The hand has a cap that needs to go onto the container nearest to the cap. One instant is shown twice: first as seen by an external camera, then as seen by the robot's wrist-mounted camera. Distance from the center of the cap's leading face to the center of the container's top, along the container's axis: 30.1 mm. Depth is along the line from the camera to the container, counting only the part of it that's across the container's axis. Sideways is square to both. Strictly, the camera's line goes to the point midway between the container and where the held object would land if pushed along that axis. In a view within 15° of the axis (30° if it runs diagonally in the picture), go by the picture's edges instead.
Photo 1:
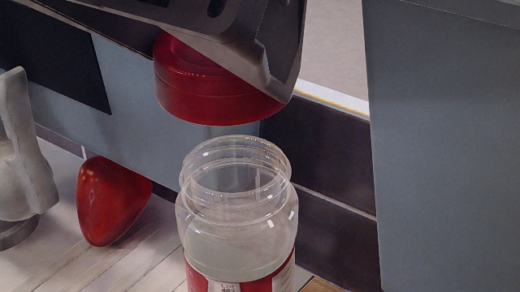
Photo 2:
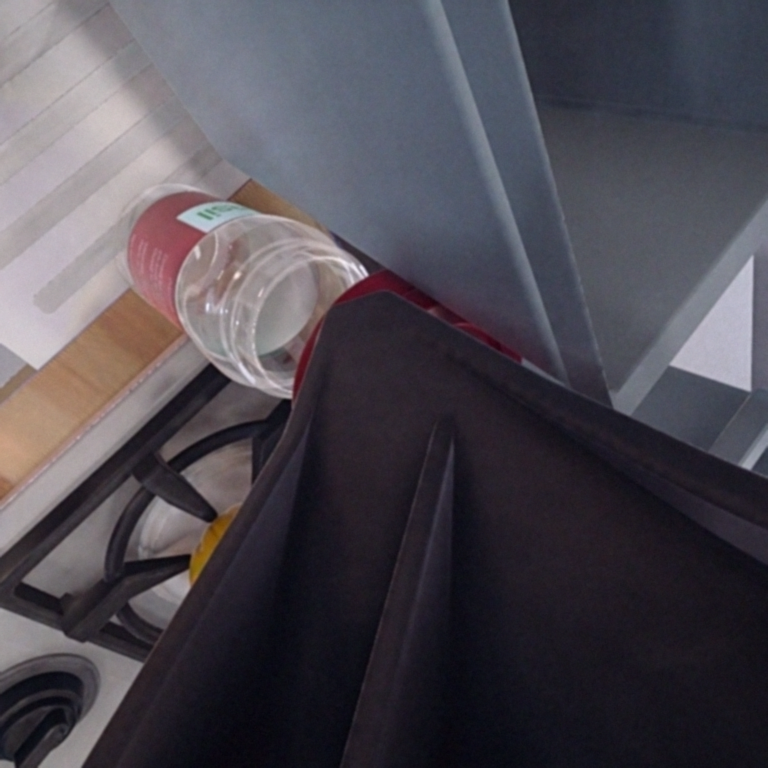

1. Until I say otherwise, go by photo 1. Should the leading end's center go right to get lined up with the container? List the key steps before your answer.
Leading end at [224, 89], container at [234, 163]
Gap along the axis ≈ 30.1 mm
Pushed straight on, it lands at [229, 163]
Its miss has a component of 5.2 px left
Scale that way ≈ 2.86 px/mm
Offset = 5.2 / 2.86 = 1.8 mm
Final answer: Yes
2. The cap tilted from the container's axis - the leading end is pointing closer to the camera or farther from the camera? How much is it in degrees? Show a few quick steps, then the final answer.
If it were straight, the cap would be seen about 60° from end-on
It's seen about 60° from end-on
Its back end leans 60 - 60 = 0°
Final answer: 0 degrees
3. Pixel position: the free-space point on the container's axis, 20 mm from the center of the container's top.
[231, 115]
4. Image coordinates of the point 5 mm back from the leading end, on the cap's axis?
[224, 75]
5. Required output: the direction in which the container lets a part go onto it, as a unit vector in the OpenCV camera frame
[0.02, 0.82, 0.57]
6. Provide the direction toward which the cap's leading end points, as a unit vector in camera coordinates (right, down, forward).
[0.01, 0.82, 0.57]
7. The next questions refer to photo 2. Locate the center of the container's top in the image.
[316, 329]
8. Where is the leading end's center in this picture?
[387, 374]
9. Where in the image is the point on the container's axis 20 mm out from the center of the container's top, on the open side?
[365, 357]
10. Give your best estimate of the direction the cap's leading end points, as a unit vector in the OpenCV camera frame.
[-0.62, -0.38, 0.69]
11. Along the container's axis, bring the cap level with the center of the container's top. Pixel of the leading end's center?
[310, 328]
